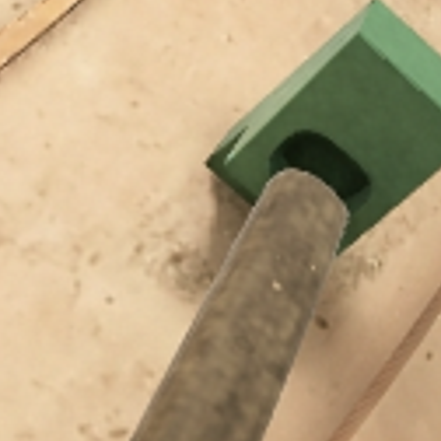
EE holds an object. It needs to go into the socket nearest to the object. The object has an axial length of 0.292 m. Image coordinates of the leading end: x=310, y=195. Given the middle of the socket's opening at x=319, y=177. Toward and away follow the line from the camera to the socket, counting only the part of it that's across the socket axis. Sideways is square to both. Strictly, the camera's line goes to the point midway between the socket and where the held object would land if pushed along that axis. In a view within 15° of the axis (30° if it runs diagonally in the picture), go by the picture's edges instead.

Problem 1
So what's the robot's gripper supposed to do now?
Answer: Tilt the object's rear end 11° nearer to the camera, pivoting on its leading end. Then push it straight in.

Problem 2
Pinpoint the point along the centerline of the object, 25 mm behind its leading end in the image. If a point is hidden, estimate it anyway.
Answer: x=282, y=255

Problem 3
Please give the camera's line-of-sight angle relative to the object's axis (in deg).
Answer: 44°

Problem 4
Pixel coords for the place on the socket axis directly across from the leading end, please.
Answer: x=311, y=195

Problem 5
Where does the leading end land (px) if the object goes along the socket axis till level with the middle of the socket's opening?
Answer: x=317, y=177
